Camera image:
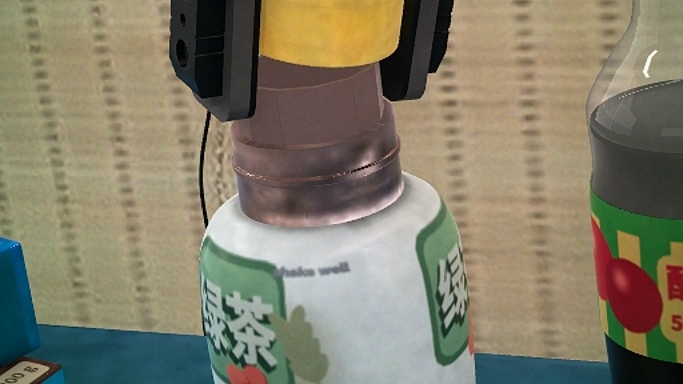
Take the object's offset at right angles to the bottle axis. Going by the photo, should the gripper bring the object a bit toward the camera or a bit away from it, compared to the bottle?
A bit toward the camera, 2 mm.
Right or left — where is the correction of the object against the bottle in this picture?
Left
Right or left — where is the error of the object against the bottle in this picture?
Right
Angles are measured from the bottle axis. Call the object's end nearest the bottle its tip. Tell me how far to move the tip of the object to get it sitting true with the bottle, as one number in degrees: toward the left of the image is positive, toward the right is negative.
-13°
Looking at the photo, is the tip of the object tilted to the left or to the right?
To the left.
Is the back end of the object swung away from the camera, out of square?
No
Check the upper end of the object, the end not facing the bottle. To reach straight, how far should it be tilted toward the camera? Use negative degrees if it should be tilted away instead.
-7°
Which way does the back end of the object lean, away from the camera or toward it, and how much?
Toward the camera, 7 degrees.
